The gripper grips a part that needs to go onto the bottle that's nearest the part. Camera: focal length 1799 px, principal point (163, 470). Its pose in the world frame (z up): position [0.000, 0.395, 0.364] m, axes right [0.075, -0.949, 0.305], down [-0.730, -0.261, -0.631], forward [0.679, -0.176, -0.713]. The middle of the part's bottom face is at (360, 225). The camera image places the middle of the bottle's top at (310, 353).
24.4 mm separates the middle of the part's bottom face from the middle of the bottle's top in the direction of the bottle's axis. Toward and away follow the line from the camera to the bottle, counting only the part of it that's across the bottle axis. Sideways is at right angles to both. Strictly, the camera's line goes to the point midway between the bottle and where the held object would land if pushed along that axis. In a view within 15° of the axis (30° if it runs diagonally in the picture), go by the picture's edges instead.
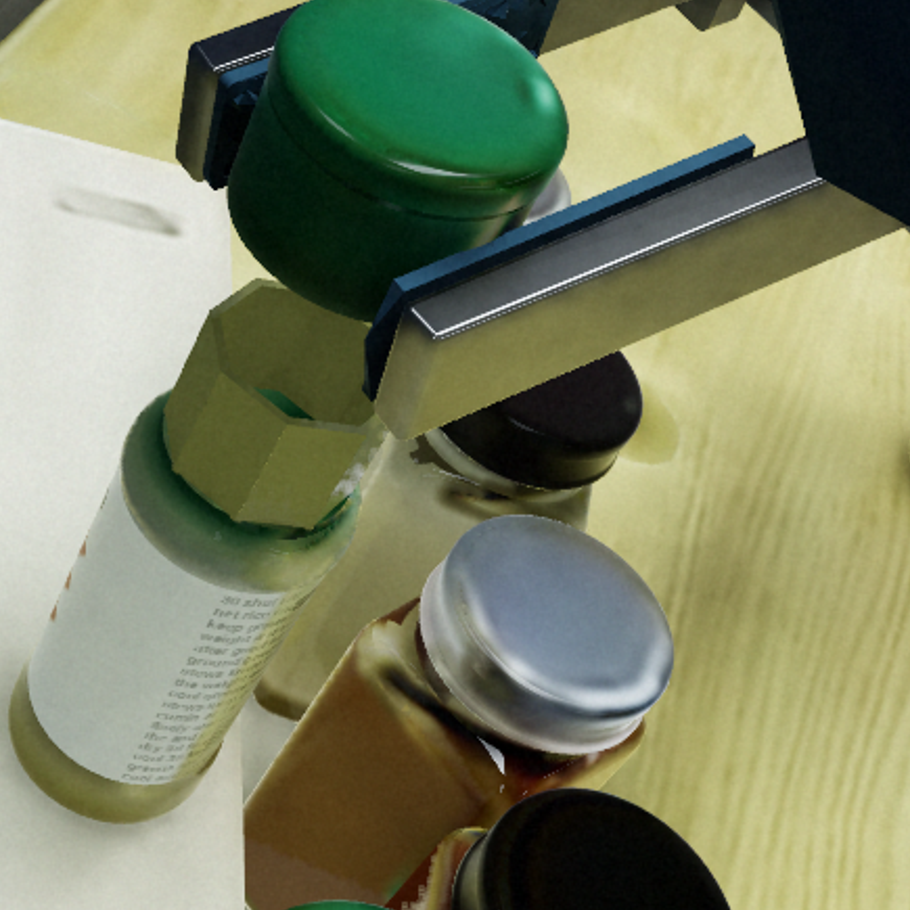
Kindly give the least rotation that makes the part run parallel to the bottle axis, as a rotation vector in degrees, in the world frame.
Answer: [3, 2, 0]

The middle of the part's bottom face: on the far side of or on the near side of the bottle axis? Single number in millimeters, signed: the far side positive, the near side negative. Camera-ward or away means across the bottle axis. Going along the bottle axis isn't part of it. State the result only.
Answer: -3.2

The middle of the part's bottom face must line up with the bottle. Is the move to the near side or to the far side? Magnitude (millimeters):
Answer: 3.2 mm to the far side

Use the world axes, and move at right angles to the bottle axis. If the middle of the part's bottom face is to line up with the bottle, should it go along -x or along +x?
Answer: +x

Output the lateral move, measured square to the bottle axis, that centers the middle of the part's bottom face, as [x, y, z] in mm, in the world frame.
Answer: [2.5, -2.9, 0.0]

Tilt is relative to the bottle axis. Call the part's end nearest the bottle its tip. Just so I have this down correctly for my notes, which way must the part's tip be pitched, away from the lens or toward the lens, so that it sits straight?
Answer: Toward

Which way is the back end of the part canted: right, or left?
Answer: It's canted left.

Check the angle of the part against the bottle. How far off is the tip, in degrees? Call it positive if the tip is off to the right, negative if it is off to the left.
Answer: +2.5°

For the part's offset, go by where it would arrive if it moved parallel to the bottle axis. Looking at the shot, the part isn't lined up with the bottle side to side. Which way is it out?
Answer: Left

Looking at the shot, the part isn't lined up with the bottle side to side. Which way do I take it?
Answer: Right

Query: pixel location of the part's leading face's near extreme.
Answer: (316, 308)

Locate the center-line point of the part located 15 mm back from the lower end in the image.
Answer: (403, 132)

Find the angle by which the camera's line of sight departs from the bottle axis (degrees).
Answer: 50.0

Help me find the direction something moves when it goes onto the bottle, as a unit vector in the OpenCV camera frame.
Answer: [-0.31, 0.63, 0.71]

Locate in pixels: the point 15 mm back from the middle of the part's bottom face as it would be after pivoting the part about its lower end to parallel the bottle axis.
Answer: (410, 131)

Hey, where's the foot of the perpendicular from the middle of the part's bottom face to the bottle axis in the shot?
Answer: (382, 219)
